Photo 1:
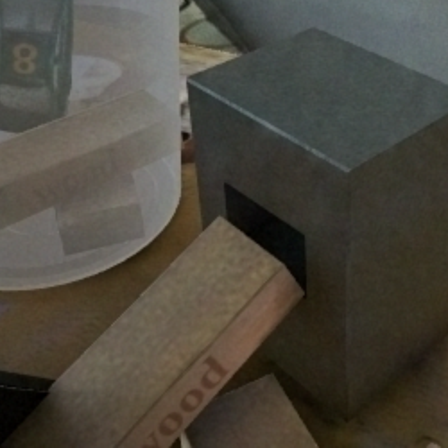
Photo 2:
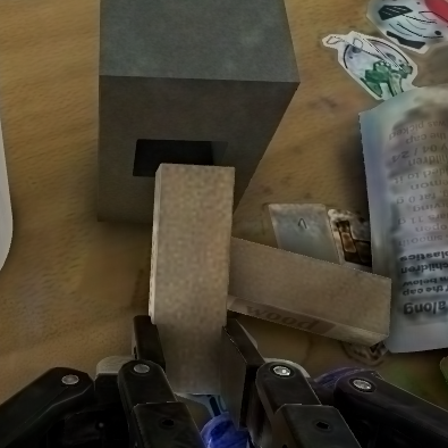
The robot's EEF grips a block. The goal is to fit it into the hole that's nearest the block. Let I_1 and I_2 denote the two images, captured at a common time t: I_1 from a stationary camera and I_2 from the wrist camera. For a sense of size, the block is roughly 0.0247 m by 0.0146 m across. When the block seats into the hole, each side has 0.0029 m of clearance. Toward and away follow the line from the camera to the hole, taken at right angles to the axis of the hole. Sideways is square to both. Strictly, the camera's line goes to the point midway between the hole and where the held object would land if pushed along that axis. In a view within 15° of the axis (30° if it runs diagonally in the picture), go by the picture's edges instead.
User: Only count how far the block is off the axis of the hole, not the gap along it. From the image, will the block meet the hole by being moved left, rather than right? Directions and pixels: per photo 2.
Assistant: Yes
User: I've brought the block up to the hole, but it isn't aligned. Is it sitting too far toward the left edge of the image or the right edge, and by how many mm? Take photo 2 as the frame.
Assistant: The right edge, 5 mm
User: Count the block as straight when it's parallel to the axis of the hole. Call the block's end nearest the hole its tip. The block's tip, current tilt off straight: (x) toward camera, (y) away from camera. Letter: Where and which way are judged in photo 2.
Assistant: x
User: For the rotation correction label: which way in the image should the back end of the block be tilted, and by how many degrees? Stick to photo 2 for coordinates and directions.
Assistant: Right, 7°
